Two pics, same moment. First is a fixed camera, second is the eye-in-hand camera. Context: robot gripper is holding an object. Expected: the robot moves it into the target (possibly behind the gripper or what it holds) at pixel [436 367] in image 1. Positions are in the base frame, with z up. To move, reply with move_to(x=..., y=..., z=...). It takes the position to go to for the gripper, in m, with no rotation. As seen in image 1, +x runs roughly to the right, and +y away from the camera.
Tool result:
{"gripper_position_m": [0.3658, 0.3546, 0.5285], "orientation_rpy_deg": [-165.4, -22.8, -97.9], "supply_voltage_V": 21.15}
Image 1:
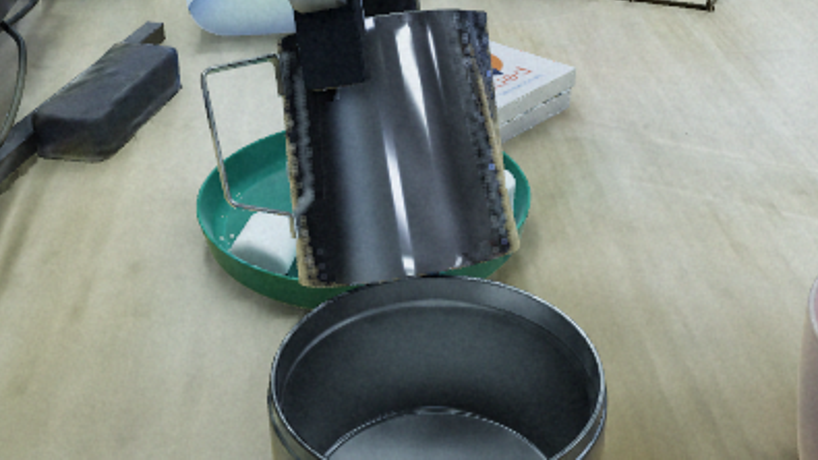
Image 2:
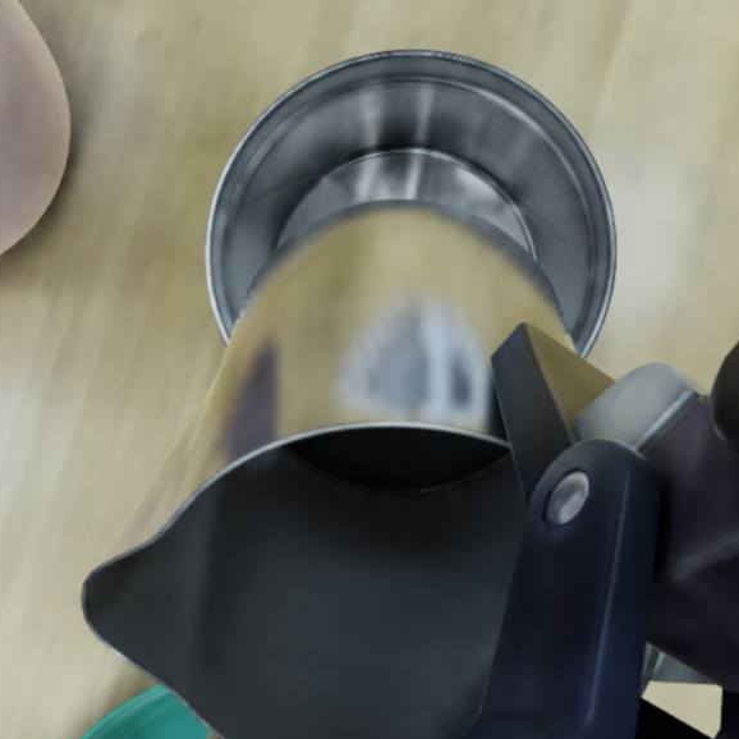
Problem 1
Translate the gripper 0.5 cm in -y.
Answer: move_to(x=0.3658, y=0.3496, z=0.5285)
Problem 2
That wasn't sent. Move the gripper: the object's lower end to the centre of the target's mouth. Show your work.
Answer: Now at [0.3658, 0.3546, 0.5285]
Move by [0.0131, -0.0283, -0.0221]
x: 0.3658 + 0.0131 = 0.3789
y: 0.3546 - 0.0283 = 0.3263
z: 0.5285 - 0.0221 = 0.5064
=> move_to(x=0.3789, y=0.3263, z=0.5064)
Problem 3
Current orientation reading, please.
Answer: [-165.4, -22.8, -97.9]
